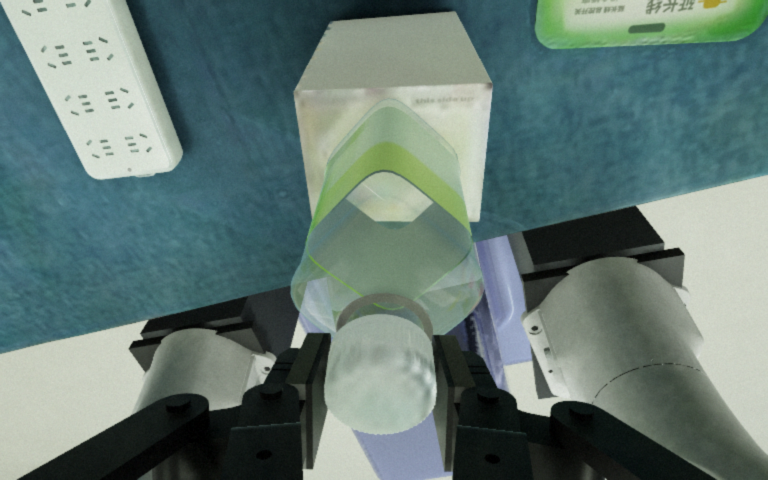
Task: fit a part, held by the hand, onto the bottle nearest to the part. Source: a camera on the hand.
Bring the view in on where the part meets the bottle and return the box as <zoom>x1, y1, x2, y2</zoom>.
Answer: <zoom>300, 280, 480, 460</zoom>
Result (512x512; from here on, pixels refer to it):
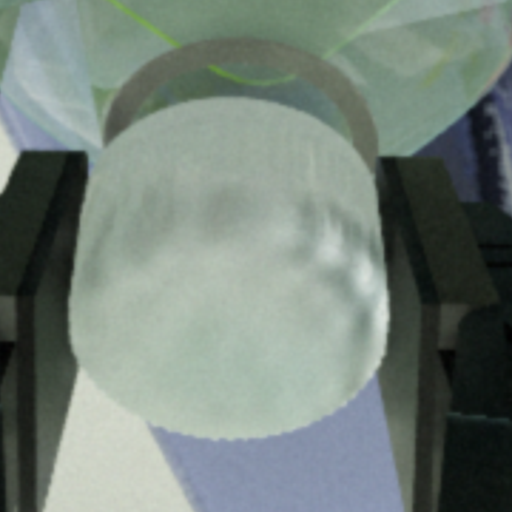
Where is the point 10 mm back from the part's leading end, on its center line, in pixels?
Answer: (229, 280)
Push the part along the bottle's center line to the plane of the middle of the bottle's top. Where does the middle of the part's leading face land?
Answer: (234, 139)
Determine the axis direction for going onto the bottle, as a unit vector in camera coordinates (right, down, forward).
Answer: [0.03, -0.55, 0.84]
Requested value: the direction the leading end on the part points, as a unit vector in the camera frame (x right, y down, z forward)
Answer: [0.01, -0.50, 0.86]
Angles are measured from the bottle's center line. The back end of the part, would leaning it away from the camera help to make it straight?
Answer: Yes
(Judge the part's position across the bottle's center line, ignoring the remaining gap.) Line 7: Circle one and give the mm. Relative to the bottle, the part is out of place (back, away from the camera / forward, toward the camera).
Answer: Forward, toward the camera, 1.8 mm
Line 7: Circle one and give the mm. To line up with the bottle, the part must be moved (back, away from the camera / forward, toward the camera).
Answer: Back, away from the camera, 1.8 mm
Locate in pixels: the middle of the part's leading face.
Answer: (231, 212)
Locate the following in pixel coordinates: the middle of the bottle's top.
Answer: (240, 151)
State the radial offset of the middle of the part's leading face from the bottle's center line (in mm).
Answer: 1.9 mm
